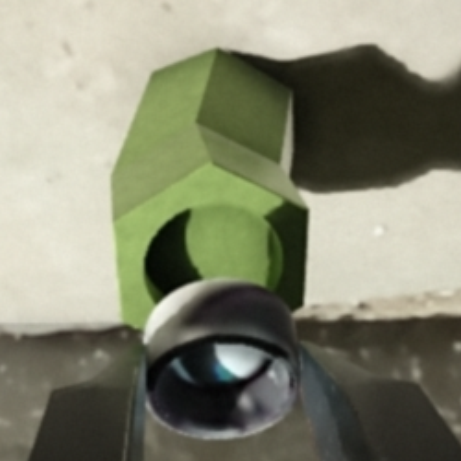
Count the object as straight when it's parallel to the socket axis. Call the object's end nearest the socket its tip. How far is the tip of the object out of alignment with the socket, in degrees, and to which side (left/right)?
7.8 degrees, right
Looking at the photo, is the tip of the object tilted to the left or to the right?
To the right.
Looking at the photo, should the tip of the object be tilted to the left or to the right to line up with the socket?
To the left.
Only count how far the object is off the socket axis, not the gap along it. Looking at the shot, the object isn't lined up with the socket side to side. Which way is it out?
Left
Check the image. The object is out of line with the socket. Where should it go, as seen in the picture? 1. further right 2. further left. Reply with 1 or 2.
1
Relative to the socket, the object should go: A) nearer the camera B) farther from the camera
A
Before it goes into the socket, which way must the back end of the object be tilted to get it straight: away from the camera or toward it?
The back end must be tilted 10.4° toward the camera.
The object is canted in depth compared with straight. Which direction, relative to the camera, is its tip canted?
Toward the camera
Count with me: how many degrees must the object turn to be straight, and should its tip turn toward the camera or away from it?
10.4 degrees, away from the camera.
